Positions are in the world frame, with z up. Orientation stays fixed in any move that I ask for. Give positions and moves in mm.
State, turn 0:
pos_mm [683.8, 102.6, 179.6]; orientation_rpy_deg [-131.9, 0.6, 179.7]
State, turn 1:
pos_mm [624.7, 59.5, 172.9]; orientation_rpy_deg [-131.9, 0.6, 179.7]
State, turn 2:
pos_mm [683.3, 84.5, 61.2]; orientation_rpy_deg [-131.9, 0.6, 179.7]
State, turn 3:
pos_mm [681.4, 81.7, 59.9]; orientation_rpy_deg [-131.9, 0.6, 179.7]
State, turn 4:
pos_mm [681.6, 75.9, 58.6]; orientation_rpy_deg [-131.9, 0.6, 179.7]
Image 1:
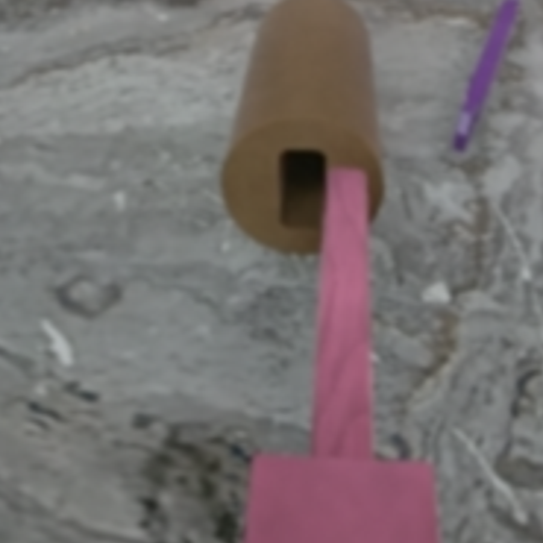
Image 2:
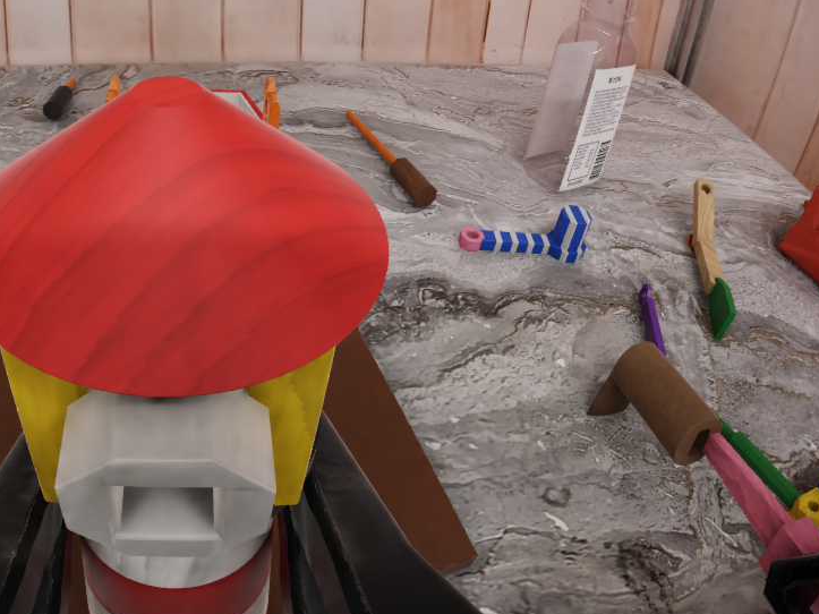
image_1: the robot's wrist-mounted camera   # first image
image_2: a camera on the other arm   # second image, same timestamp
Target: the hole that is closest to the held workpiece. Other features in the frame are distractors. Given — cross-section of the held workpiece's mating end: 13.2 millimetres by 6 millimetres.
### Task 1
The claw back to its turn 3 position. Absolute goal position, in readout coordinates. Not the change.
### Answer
[681.4, 81.7, 59.9]
